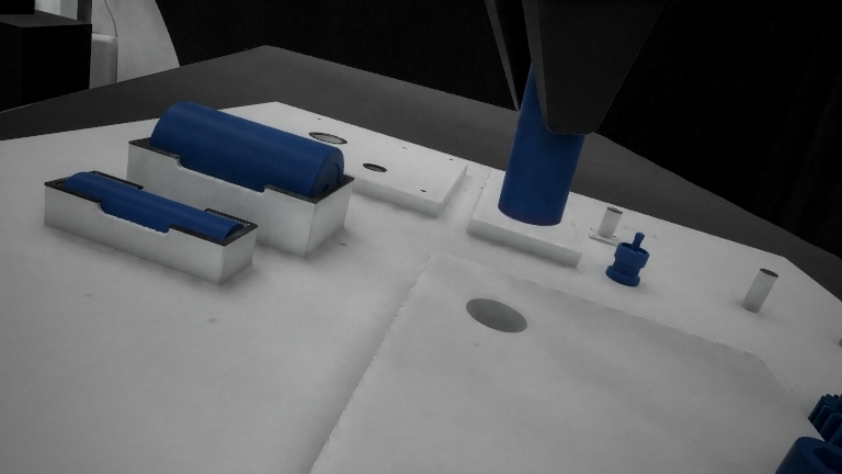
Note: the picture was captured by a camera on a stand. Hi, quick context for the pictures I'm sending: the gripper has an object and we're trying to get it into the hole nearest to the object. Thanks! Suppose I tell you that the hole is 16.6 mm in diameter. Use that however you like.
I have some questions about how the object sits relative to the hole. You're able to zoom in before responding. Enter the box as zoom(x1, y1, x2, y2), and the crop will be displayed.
zoom(280, 110, 630, 460)
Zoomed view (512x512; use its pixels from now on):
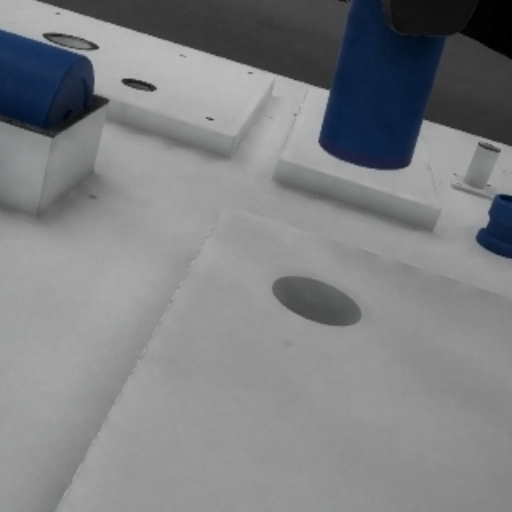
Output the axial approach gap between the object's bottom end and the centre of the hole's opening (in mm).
28.2
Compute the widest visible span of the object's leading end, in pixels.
95
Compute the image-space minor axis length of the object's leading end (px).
27
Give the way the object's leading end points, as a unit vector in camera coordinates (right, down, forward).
[-0.18, 0.92, 0.36]
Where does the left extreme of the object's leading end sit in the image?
(317, 142)
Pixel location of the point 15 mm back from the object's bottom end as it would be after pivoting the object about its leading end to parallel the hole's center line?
(393, 70)
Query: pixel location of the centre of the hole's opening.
(316, 299)
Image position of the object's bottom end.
(363, 153)
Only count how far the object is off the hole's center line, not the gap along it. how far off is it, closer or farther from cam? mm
farther, 1.4 mm
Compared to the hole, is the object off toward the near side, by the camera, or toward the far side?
Toward the far side, 1.4 mm.
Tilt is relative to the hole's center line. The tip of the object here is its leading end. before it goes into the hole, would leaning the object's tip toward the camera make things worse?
no
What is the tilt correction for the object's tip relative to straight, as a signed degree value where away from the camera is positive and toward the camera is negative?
-2°
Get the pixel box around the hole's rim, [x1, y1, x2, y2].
[273, 275, 361, 325]
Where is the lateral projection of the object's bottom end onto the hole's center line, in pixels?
(367, 157)
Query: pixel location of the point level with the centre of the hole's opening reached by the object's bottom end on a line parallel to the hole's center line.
(313, 294)
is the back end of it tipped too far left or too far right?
left
